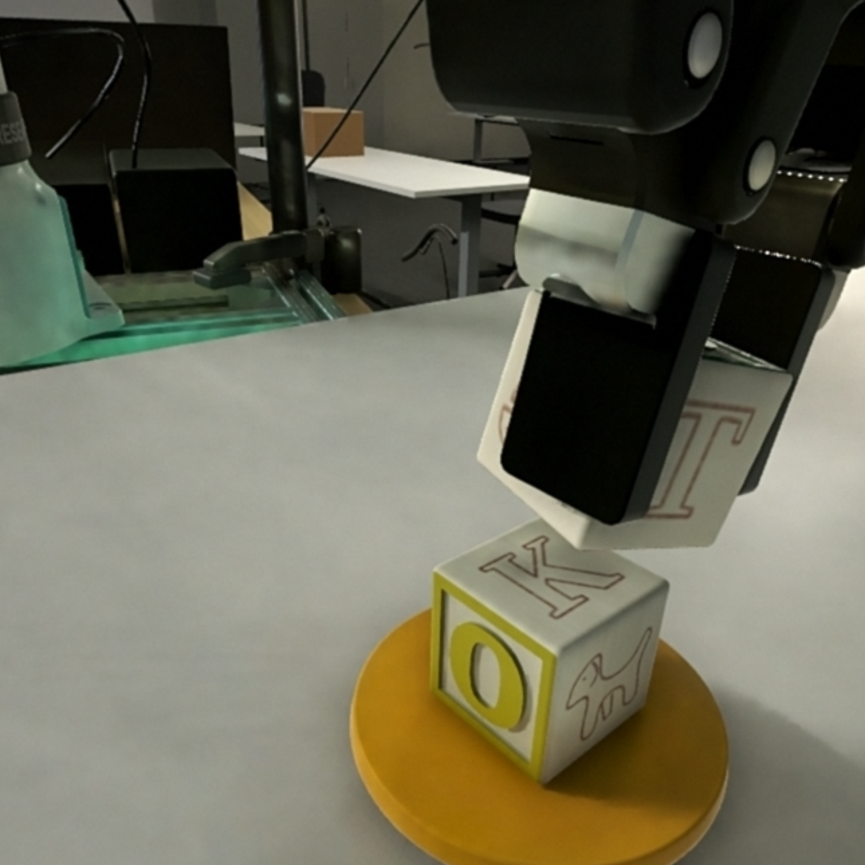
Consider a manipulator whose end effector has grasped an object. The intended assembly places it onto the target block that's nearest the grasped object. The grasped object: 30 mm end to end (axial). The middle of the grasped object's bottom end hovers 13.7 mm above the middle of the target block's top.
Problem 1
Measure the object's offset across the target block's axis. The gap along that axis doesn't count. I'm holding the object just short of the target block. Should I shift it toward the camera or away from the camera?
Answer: I should shift it toward the camera.

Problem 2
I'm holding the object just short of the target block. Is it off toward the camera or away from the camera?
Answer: It's off away from the camera.

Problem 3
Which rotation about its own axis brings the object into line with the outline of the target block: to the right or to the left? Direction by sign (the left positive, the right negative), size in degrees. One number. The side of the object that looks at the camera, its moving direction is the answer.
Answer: -13

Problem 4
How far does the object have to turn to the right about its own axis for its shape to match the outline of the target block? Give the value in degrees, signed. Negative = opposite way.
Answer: 13

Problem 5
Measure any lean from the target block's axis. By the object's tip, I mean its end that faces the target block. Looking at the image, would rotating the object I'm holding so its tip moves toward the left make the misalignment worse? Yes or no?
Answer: Yes

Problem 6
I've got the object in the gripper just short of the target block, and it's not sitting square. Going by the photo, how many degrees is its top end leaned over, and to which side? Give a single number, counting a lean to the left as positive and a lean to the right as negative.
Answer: -13°

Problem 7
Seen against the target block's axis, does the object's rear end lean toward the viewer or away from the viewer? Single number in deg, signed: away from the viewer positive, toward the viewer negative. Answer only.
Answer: 8

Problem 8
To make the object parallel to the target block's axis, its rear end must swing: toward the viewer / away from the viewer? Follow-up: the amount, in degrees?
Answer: 8° toward
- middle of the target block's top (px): [551, 572]
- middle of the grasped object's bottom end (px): [590, 503]
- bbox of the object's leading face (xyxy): [471, 460, 715, 554]
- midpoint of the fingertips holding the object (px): [635, 486]
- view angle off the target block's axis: 55°
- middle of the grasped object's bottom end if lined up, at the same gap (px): [559, 505]
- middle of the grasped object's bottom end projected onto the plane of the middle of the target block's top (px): [580, 570]
